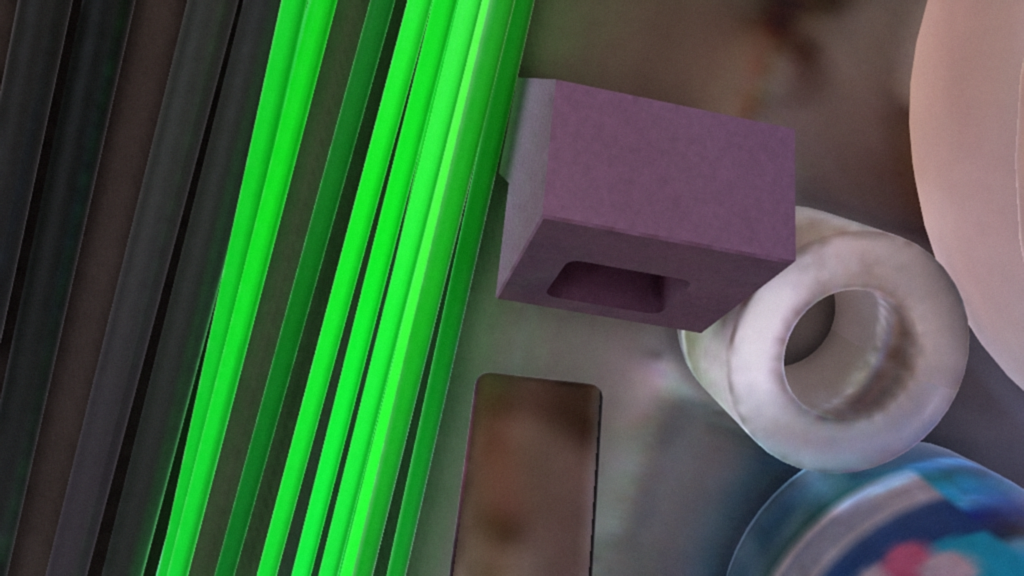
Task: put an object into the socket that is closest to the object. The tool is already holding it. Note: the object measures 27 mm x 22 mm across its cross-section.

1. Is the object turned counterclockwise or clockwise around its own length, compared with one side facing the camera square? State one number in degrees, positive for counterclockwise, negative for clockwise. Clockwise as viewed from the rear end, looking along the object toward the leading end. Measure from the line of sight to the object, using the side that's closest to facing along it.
-1

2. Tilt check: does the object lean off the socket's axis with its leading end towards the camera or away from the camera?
away

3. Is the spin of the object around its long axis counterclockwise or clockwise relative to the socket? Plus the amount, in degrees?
10° counterclockwise

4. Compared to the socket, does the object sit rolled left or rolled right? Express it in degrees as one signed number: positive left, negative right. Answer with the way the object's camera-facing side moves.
10

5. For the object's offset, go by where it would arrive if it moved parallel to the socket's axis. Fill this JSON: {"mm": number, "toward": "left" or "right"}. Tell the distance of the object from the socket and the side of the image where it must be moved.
{"mm": 15.4, "toward": "right"}

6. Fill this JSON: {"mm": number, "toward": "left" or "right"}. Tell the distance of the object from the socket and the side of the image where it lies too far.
{"mm": 15.4, "toward": "left"}

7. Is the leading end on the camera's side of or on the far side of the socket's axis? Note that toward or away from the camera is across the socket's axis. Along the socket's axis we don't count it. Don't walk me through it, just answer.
far side

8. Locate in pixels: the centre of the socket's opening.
(616, 288)

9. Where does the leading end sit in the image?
(537, 394)

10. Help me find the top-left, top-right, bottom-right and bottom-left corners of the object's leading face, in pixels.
(478, 366), (603, 380), (591, 419), (477, 406)

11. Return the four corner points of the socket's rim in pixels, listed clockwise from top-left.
(569, 259), (695, 281), (658, 315), (543, 295)

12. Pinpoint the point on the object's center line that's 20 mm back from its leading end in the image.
(528, 482)

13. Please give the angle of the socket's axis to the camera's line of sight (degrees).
68

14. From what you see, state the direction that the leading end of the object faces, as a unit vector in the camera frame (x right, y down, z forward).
[0.10, -0.86, 0.50]

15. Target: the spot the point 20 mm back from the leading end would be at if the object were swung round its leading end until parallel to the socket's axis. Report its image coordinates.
(528, 486)

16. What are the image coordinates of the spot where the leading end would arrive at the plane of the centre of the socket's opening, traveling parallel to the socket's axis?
(548, 284)
